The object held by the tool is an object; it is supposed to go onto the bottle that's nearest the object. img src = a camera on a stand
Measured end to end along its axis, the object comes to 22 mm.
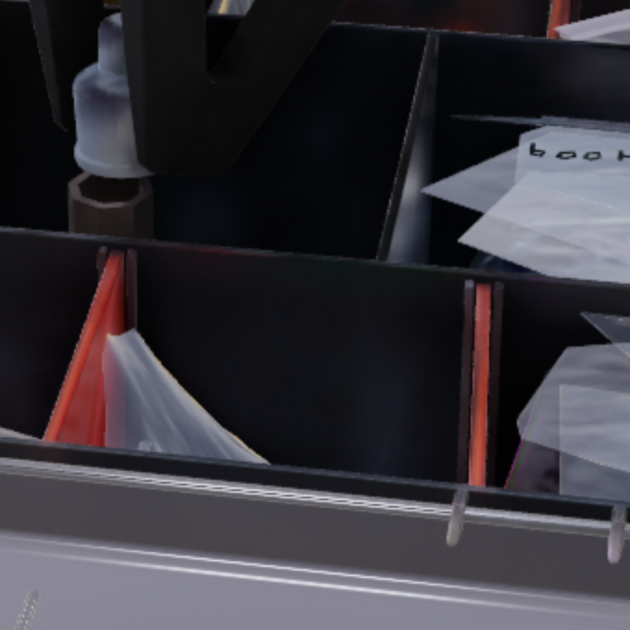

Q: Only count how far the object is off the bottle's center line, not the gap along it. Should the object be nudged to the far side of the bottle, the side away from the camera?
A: No

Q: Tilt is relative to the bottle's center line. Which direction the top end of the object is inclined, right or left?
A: It is inclined to the left.

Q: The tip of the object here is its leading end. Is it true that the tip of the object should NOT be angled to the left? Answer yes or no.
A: no

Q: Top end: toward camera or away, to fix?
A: toward

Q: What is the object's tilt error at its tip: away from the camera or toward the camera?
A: The tip is off by 4° toward the camera.

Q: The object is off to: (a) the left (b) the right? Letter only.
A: b

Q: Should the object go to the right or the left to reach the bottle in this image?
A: The left

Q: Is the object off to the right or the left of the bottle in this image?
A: The right
